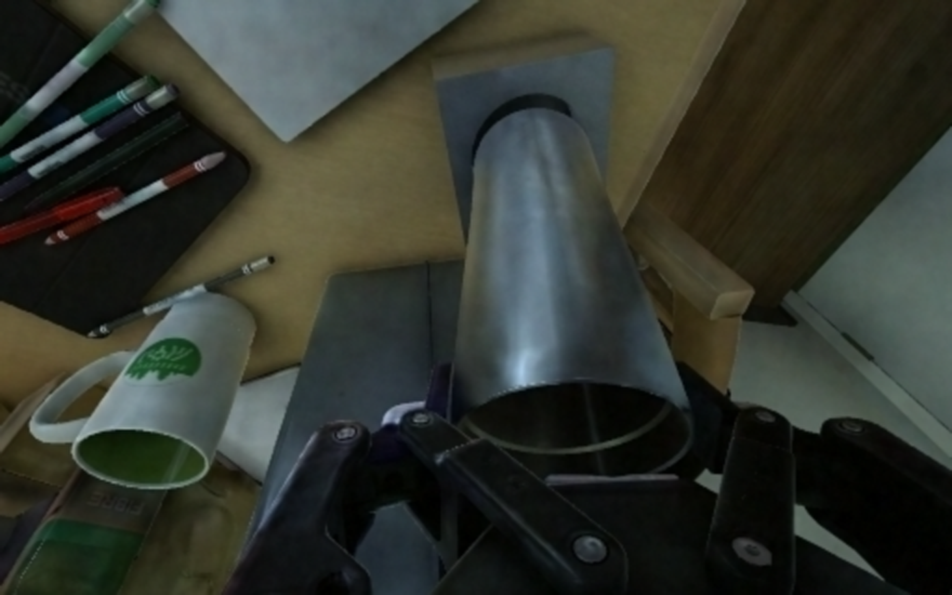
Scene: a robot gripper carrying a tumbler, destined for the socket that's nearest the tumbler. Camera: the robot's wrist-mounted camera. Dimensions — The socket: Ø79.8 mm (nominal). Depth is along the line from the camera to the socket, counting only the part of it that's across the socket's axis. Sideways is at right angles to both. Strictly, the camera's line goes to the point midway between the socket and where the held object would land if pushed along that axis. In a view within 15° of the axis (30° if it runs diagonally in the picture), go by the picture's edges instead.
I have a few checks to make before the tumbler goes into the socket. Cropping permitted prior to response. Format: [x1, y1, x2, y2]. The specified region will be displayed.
[220, 0, 760, 540]
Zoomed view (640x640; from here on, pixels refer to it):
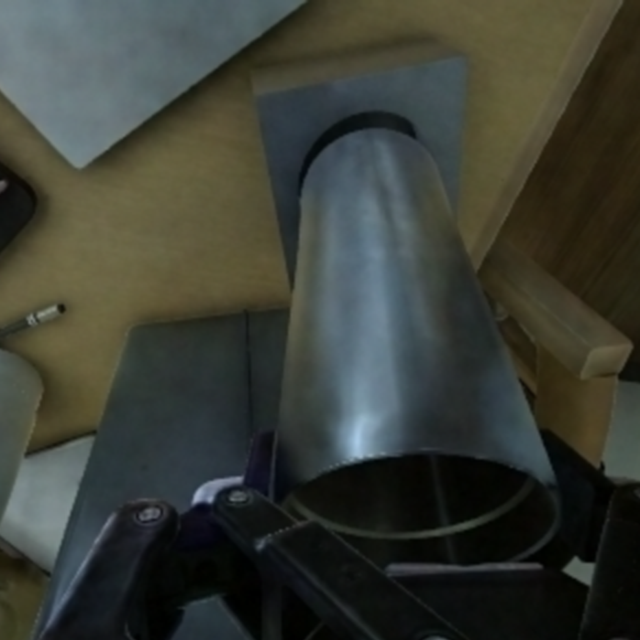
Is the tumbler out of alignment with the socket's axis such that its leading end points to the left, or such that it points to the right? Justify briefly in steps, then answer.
Leading end at (370, 196)
50 mm back along its center line: (376, 248)
If it were straight, that would be at (393, 239)
The difference has a component of 19.5 px to the left
At about 2.18 px/mm, that's 19.5 / 2.18 = 8.9 mm
Its back end leans asin(8.9 / 50) = 10° that way, so its leading end points to the right
=> Right
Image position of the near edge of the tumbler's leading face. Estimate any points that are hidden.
(337, 138)
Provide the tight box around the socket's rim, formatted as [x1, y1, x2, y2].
[298, 111, 436, 249]
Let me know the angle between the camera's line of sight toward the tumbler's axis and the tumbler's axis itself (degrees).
29 degrees
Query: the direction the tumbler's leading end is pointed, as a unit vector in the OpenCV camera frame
[0.03, -0.71, 0.70]
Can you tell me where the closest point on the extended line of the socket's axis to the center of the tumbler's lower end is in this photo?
(373, 196)
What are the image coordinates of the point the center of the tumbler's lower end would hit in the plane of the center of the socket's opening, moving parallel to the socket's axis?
(364, 186)
